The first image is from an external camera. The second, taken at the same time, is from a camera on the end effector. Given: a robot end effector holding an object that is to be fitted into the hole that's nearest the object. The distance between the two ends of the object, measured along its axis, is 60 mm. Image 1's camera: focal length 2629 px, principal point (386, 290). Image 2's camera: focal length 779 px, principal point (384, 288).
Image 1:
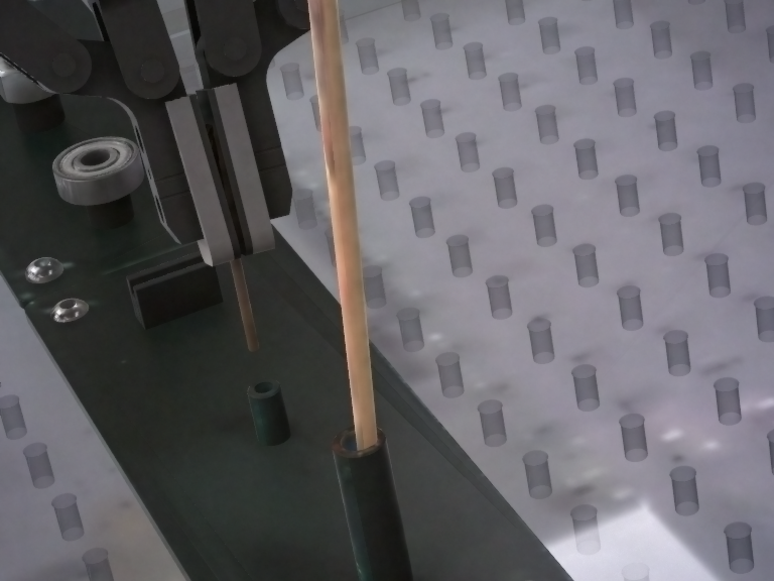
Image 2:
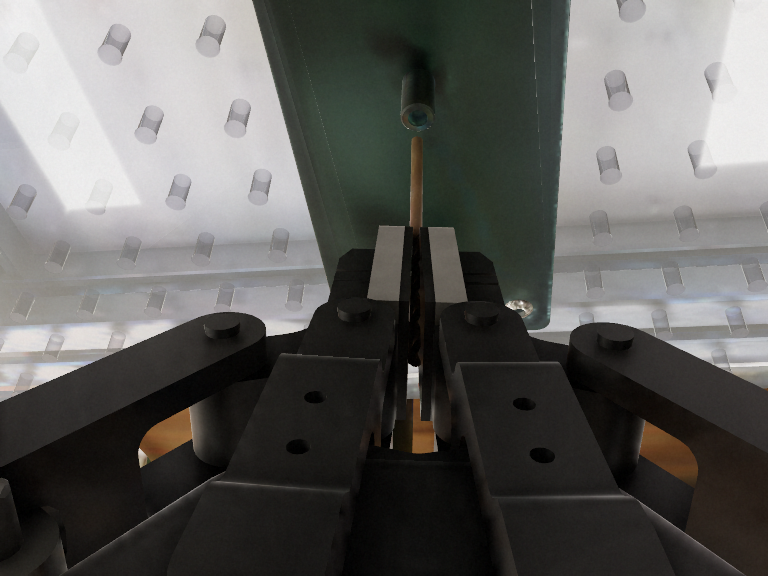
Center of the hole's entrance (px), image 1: (263, 387)
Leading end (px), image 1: (254, 349)
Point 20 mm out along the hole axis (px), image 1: (247, 315)
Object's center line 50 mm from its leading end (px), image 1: (214, 163)
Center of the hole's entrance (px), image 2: (417, 118)
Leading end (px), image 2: (417, 140)
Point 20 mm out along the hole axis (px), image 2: (416, 176)
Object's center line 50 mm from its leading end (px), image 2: (414, 320)
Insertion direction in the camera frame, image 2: [0.04, -0.76, 0.65]
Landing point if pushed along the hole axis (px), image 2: (417, 112)
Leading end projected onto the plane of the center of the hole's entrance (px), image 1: (261, 384)
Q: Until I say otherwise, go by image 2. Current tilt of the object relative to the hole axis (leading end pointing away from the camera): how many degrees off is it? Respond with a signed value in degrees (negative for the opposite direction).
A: -1
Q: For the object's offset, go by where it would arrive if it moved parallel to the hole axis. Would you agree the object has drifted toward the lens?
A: Yes
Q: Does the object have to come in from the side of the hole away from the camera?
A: No
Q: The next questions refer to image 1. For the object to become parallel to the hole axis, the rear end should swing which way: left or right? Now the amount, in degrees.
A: 0°
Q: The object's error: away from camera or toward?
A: Away from the camera.
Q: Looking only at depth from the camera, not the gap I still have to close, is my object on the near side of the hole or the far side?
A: It's on the far side.
